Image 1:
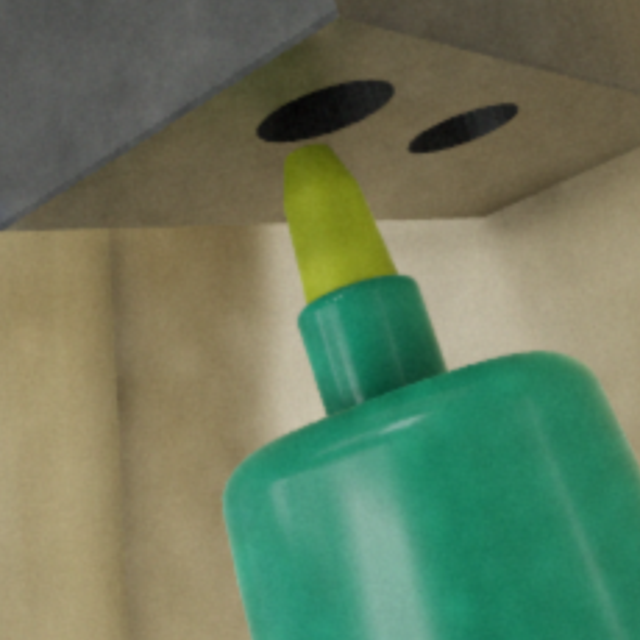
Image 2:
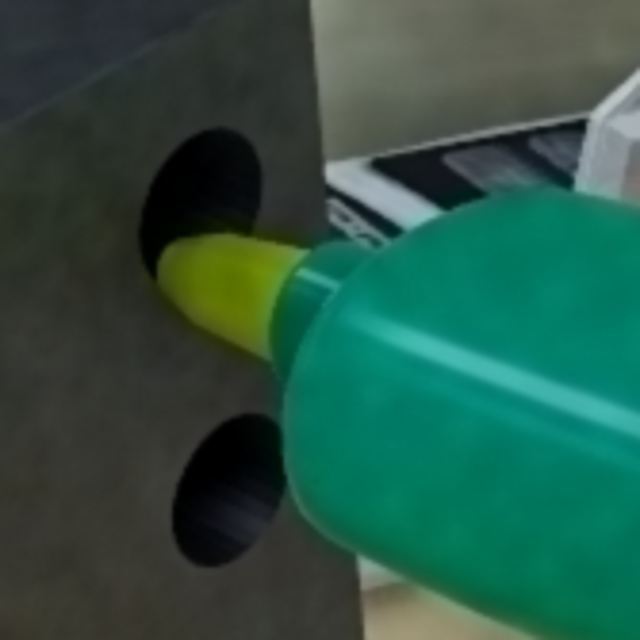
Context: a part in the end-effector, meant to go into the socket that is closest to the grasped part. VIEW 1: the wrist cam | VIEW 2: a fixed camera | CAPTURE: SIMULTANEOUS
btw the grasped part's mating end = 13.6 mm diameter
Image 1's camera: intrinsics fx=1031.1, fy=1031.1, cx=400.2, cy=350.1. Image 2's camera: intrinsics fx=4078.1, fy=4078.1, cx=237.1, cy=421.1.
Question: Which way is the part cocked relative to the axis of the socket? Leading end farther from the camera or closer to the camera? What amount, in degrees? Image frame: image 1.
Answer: farther, 4°

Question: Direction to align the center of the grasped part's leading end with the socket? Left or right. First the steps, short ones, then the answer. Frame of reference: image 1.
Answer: Leading end at [306, 152], socket at [326, 112]
Gap along the axis ≈ 2.0 mm
Pushed straight in, it lands at [301, 135]
Its miss has a component of 31.0 px left
Scale that way ≈ 9.42 px/mm
Offset = 31.0 / 9.42 = 3.3 mm
Final answer: right

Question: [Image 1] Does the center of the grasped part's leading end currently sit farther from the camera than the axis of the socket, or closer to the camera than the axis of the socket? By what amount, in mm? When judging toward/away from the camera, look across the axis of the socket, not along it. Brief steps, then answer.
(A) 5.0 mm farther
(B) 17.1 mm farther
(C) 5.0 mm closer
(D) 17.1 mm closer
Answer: Image 1: leading end at [306, 152], socket at [326, 112]
Image 2: leading end at [175, 266], socket at [201, 210]
Let g be the gap along the axis, d the offset away from image 1's camera, and s the offset to the right in image 1
s ≈ -3.3 mm
In image 1 it looks 3.3 mm out along the axis: 0.95 g + 0.3 d = 3.3
In image 2 it looks 5.4 mm across the axis (down is positive): 0.99 d - 0.14 s = 5.4
Solving: g = 1.9 mm, d = 5.0 mm
Final answer: A

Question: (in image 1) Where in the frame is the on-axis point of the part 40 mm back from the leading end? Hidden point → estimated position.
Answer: [425, 506]

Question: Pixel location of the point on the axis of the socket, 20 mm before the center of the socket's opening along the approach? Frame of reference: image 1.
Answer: [387, 294]

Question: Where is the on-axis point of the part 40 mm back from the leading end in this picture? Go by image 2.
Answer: [532, 390]

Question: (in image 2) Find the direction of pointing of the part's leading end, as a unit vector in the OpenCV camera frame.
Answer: [-0.73, -0.27, 0.63]

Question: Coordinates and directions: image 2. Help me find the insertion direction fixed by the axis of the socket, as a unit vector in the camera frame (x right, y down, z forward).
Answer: [-0.71, -0.34, 0.62]

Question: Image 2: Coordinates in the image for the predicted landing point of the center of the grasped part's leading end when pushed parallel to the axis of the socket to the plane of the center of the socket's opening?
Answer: [159, 259]

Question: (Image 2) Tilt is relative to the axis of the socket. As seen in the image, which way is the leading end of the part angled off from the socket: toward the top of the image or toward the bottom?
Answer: bottom
